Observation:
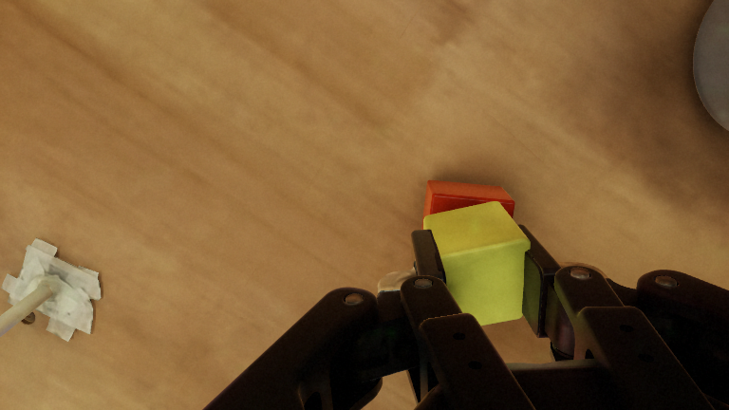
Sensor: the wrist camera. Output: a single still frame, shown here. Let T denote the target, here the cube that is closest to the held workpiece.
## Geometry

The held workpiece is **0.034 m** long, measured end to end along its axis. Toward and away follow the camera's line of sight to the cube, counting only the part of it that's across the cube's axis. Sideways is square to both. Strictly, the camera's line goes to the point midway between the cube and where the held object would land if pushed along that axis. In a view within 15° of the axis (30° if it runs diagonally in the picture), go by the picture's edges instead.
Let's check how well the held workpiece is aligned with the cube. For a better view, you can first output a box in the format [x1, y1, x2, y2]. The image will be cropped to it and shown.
[370, 120, 580, 330]
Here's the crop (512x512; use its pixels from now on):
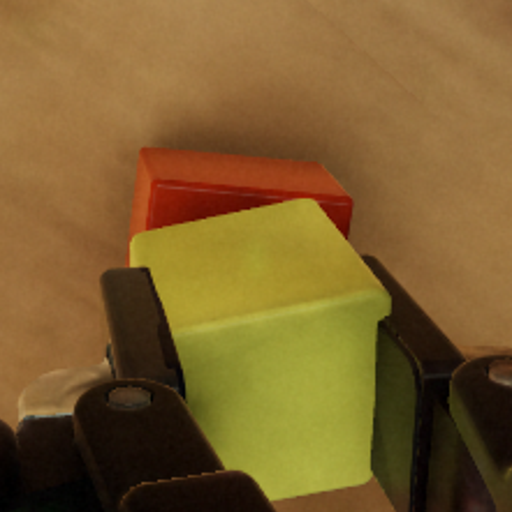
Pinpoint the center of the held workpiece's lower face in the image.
(220, 297)
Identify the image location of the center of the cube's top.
(240, 285)
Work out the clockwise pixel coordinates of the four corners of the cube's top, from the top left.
(149, 180), (357, 198), (326, 386), (128, 367)
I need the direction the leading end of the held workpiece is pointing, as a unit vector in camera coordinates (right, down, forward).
[0.00, -0.35, 0.94]
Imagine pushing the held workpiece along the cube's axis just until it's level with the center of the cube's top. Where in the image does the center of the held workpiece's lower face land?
(212, 278)
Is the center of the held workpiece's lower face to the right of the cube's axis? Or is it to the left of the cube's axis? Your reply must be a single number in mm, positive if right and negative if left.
-3.6
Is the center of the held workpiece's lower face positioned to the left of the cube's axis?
Yes
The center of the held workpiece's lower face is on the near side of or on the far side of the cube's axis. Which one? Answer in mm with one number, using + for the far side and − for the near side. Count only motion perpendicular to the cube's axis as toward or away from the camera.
-2.8
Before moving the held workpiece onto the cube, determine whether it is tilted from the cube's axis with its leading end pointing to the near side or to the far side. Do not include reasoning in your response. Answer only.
Near side
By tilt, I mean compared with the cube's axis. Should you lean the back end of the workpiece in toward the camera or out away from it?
toward
